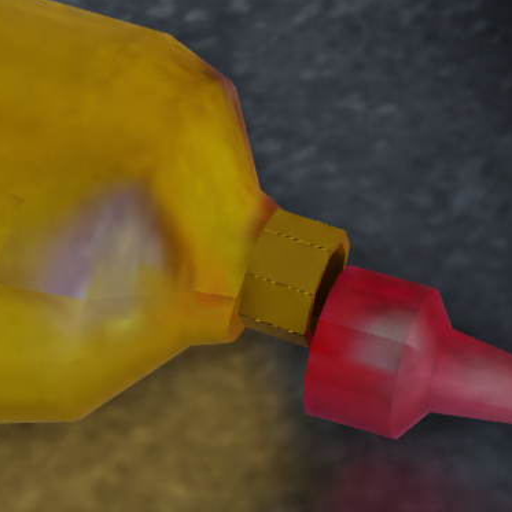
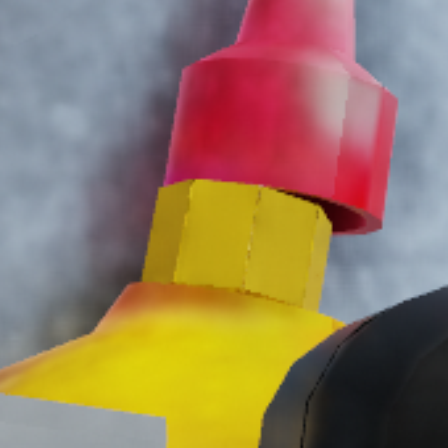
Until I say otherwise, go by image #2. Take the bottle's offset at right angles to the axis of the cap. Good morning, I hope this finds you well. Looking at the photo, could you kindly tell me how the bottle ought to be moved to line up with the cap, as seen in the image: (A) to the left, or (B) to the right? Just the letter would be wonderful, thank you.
B
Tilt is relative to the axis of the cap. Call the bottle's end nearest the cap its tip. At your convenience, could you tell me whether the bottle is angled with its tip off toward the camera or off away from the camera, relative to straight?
Away
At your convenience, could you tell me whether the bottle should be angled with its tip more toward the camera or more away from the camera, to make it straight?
Toward
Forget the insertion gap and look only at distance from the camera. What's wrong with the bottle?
Too close to the camera.
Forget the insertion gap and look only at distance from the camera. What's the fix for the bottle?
Move it away from the camera.
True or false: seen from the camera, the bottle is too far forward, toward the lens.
True
